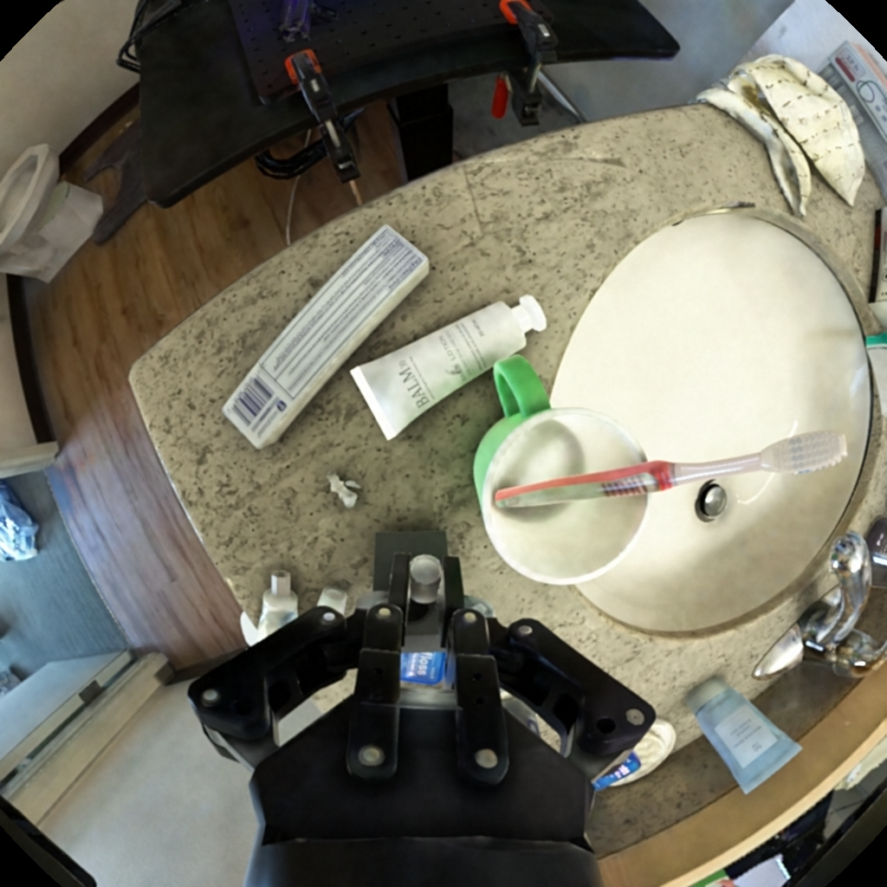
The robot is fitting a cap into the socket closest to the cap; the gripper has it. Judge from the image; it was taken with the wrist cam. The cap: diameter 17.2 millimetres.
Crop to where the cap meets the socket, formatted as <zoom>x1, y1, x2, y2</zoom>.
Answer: <zoom>360, 550, 490, 680</zoom>
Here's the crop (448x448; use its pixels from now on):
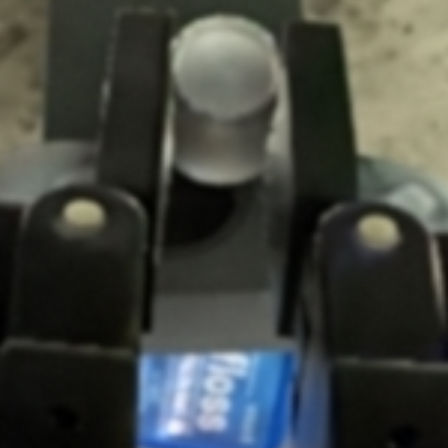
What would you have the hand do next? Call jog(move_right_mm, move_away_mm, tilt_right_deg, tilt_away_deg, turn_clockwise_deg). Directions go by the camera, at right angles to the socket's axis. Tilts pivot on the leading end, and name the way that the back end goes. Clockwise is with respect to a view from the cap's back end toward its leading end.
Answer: jog(-7.4, 1.4, -3, 8, 0)
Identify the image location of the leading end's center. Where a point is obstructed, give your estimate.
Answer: [220, 125]
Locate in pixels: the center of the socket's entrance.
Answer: [168, 185]
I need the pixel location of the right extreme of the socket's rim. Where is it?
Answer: [239, 183]
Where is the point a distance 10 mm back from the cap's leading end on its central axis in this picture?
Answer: [224, 94]
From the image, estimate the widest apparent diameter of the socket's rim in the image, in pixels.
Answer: 142
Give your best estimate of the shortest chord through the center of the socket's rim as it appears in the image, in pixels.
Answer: 120
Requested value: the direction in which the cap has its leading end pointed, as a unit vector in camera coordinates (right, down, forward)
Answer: [-0.09, 0.69, 0.72]
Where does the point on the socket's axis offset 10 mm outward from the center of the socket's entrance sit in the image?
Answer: [165, 151]
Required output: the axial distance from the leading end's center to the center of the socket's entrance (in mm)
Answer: 19
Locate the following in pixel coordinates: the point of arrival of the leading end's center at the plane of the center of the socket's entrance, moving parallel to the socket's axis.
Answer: [221, 192]
